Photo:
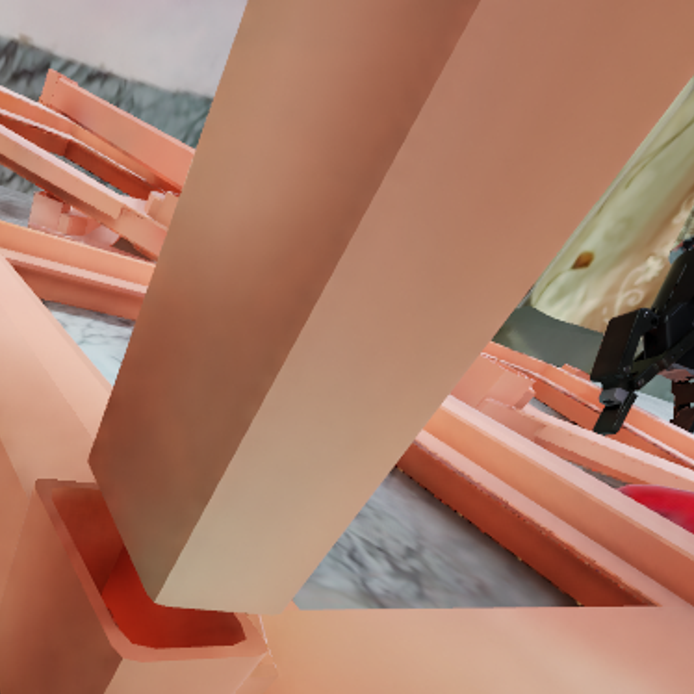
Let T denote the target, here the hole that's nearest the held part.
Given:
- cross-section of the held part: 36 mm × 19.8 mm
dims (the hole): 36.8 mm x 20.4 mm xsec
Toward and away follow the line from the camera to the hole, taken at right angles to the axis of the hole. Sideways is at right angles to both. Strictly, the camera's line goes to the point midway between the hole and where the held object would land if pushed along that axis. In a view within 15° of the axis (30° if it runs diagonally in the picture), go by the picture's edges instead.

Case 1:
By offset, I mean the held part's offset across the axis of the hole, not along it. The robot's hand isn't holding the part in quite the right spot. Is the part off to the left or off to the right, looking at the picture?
It's off to the right.

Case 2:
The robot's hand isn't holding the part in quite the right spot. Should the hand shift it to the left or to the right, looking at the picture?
It should shift it to the left.

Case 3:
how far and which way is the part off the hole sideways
3 mm right

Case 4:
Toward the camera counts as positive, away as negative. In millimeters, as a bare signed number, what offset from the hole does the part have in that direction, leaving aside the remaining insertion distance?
-4

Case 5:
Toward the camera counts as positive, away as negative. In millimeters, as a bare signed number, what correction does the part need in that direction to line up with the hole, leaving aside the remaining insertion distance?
4

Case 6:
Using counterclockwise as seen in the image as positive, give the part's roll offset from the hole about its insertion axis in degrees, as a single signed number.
-6.6
